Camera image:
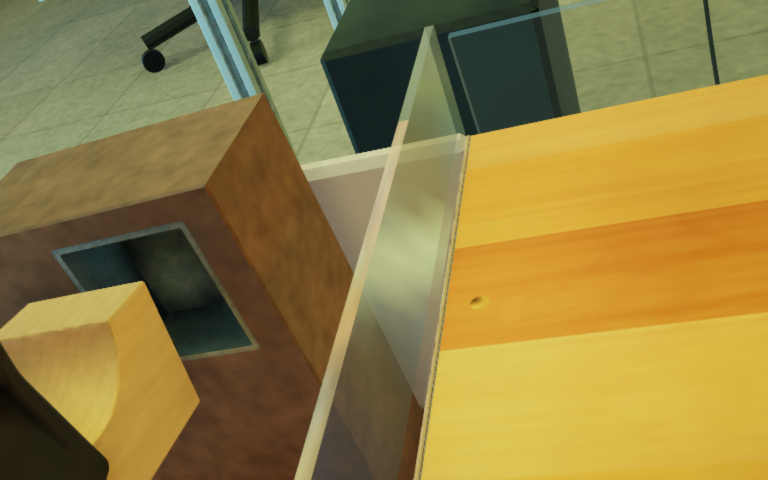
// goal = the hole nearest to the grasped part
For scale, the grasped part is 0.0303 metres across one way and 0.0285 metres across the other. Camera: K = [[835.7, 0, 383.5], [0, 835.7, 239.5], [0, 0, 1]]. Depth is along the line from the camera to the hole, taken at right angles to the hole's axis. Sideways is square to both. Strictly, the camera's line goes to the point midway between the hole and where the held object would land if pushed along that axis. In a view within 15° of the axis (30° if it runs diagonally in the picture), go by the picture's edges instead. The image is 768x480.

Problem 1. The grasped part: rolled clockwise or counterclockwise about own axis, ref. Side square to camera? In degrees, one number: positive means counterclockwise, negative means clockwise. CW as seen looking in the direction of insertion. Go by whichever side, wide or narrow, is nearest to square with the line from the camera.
-33
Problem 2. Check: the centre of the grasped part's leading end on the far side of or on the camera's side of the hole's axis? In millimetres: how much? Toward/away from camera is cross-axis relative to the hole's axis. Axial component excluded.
3.8 mm to the far side
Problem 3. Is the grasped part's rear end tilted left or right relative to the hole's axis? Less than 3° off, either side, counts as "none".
left
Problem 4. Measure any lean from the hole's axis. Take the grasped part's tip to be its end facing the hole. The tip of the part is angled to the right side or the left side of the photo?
It is angled to the right side.
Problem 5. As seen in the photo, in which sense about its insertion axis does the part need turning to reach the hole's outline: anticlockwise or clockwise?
anticlockwise
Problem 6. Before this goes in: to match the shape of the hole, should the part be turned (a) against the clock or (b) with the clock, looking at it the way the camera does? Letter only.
a
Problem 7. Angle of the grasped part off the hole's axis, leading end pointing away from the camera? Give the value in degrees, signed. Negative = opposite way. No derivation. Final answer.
9
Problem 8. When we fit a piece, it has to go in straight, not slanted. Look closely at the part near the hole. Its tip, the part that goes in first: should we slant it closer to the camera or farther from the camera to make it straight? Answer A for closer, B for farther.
A
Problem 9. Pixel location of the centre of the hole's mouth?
(157, 300)
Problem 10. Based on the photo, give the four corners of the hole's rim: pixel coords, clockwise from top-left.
(59, 255), (180, 227), (253, 345), (138, 363)
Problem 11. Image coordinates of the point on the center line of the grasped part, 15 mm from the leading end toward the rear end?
(79, 395)
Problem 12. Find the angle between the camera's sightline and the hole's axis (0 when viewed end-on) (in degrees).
49
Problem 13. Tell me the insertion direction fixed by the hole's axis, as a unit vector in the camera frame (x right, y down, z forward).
[0.18, -0.60, 0.78]
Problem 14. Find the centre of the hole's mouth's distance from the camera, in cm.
19.3 cm
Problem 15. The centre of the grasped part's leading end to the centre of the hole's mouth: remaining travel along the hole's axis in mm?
14.6 mm
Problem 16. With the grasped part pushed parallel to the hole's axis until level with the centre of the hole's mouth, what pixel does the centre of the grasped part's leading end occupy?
(143, 306)
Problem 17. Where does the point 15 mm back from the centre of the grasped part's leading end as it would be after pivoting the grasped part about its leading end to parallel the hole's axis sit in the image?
(82, 405)
